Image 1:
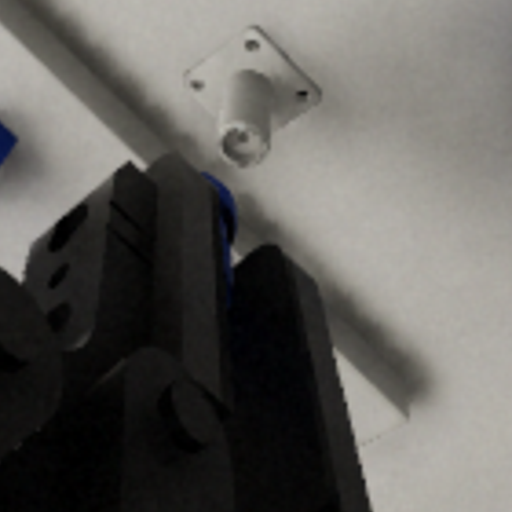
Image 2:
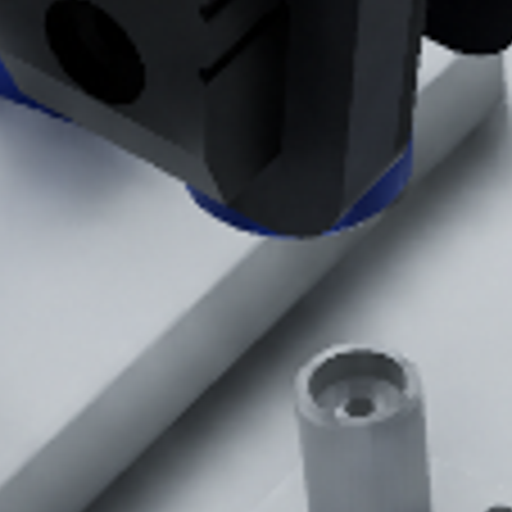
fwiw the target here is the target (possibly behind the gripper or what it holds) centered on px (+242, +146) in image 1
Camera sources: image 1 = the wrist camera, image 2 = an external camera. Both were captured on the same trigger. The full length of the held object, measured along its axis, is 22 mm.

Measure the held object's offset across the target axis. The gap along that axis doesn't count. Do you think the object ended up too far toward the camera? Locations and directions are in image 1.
No
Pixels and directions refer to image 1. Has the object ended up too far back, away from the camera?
Yes
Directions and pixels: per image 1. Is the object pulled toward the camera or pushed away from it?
pushed
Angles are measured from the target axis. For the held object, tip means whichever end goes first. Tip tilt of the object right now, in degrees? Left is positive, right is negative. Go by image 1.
+4.4°
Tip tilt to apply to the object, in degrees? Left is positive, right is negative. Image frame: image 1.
-4.4°
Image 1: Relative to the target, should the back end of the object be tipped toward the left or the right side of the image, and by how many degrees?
Toward the left side, 4.4 degrees
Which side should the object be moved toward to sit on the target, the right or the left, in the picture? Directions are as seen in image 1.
right
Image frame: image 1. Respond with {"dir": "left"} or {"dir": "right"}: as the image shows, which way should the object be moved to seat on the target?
{"dir": "right"}
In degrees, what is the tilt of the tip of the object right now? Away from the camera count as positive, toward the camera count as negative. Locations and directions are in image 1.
+3.1°
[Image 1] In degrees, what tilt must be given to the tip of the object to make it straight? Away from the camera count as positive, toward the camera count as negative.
-3.1°
